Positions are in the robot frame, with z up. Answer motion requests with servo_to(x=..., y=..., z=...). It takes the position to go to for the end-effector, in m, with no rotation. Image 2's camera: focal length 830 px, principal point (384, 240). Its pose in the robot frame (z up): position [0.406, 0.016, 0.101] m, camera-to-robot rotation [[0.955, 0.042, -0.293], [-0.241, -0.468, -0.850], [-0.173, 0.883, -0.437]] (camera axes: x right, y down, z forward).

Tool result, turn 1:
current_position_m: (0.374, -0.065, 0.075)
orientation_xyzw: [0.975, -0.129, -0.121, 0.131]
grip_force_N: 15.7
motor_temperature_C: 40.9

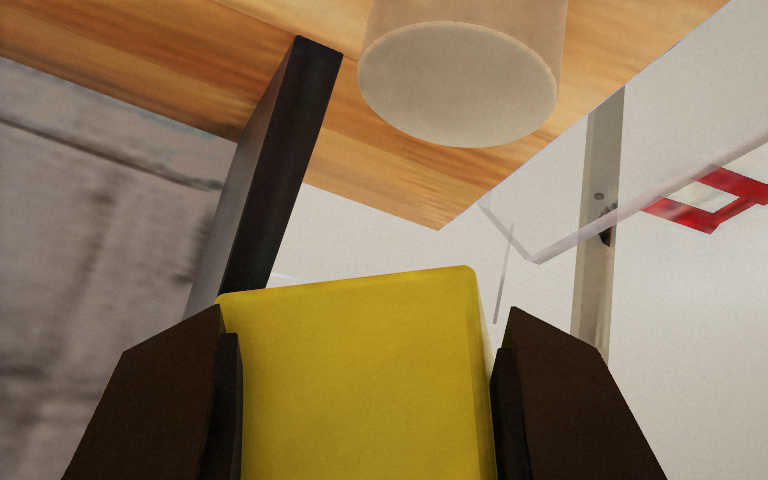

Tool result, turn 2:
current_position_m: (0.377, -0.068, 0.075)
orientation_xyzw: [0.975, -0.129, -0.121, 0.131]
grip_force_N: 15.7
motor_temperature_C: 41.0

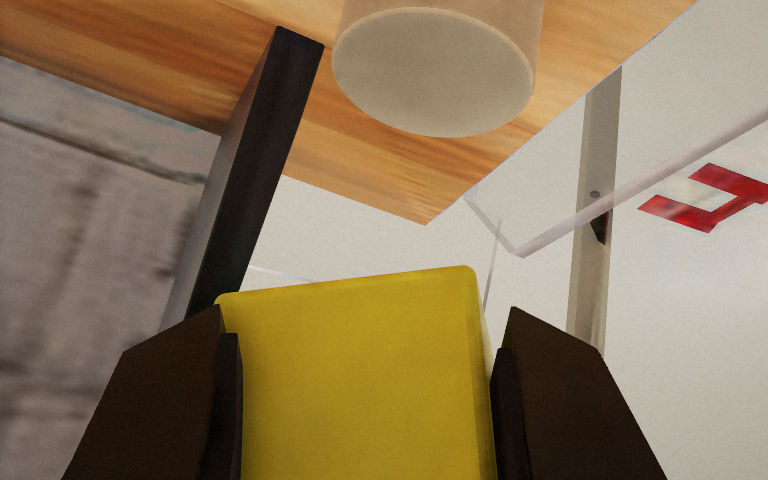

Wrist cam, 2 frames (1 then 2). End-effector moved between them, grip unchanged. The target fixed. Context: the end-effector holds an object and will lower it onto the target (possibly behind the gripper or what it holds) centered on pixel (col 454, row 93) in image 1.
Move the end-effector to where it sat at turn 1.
servo_to(x=0.374, y=-0.065, z=0.075)

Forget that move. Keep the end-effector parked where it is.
servo_to(x=0.377, y=-0.068, z=0.075)

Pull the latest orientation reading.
[0.975, -0.129, -0.121, 0.131]
